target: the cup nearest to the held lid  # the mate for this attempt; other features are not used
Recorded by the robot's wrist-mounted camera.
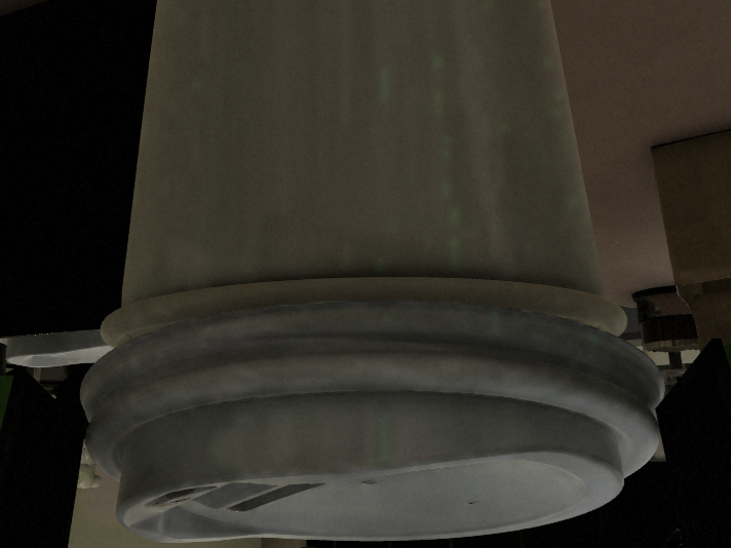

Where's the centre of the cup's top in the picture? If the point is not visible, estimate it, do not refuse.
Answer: (362, 347)
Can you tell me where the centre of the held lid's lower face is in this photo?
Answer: (368, 419)
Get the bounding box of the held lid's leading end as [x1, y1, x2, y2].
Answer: [81, 298, 664, 482]
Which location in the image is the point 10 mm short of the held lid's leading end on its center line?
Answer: (369, 480)
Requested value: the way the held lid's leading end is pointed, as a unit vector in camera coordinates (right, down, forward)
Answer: [0.00, -0.87, 0.50]
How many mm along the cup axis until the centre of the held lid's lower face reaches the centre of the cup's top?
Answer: 12.7 mm
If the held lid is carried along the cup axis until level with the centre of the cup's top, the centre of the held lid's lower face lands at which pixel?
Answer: (366, 343)
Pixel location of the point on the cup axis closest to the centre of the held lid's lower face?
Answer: (364, 419)
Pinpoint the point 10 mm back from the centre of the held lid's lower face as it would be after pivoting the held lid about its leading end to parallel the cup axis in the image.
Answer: (369, 481)
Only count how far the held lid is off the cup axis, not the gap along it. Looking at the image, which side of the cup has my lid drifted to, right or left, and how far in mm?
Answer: Right, 0.7 mm
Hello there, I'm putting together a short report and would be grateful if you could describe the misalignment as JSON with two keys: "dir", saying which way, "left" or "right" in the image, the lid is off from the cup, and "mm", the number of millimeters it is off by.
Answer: {"dir": "right", "mm": 0.7}
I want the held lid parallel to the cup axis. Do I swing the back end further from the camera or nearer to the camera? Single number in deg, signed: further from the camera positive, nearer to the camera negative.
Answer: 16
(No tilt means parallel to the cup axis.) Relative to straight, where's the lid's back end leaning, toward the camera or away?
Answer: It's leaning toward the camera.
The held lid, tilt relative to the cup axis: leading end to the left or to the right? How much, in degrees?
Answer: 0°
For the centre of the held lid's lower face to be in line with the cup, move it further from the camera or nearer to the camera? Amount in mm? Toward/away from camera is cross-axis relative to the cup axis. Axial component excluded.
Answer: Further, 5.6 mm
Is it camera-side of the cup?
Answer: Yes.
